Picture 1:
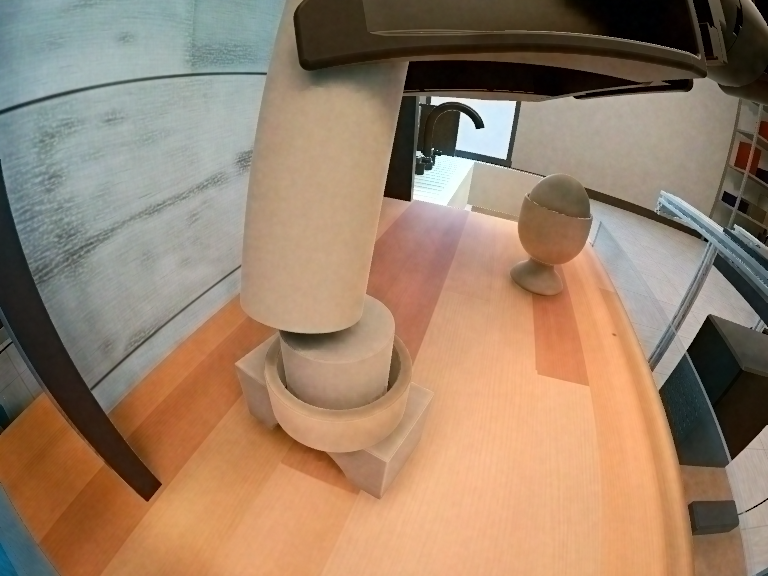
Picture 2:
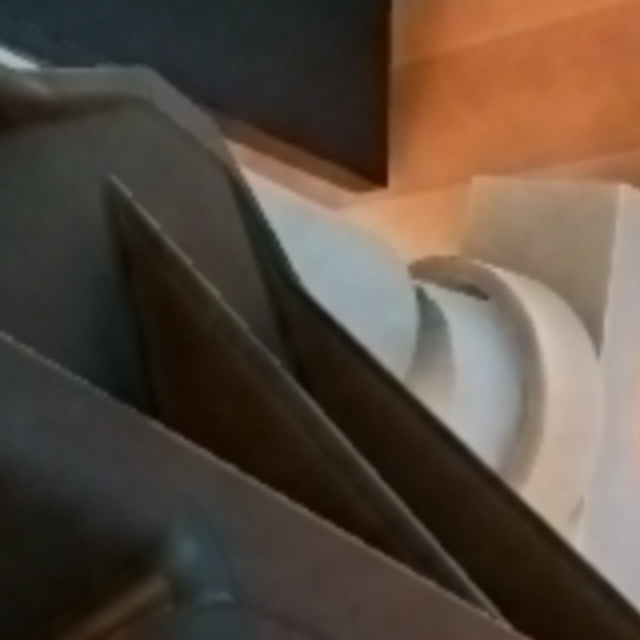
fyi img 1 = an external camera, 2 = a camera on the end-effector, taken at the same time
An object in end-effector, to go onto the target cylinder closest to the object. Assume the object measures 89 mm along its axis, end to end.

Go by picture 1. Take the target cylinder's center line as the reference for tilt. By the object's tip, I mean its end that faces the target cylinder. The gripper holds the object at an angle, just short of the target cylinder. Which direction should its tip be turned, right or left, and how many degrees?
Right, 8 degrees
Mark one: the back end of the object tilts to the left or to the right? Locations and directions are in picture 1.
right
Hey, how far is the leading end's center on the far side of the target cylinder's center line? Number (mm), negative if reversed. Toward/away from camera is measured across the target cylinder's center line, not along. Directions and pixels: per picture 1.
-1
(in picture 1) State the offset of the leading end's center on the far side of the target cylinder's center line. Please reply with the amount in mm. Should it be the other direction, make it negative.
-1
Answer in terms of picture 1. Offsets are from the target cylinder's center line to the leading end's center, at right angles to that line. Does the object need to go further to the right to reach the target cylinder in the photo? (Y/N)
Y
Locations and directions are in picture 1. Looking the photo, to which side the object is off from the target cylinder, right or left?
Left
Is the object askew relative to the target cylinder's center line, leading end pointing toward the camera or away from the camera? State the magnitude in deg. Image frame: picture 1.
Toward, 13°
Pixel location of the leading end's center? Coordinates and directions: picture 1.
(301, 304)
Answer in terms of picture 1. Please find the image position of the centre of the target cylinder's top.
(336, 320)
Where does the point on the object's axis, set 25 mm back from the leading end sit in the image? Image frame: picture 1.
(314, 197)
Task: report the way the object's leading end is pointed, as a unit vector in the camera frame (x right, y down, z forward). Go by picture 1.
[-0.18, 0.93, 0.32]
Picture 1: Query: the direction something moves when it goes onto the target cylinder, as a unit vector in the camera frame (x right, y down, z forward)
[-0.08, 0.84, 0.54]
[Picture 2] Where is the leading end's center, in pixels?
(324, 325)
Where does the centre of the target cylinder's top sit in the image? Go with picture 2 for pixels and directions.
(372, 381)
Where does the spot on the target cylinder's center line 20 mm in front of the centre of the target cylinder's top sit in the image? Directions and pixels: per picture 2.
(268, 362)
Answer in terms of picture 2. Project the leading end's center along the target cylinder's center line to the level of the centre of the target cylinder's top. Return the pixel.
(349, 330)
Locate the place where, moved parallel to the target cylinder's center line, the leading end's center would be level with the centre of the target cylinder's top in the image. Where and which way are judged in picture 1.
(302, 322)
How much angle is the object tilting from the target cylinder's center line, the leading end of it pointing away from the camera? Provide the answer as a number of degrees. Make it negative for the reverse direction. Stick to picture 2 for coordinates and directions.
15
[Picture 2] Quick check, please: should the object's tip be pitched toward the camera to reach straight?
Yes
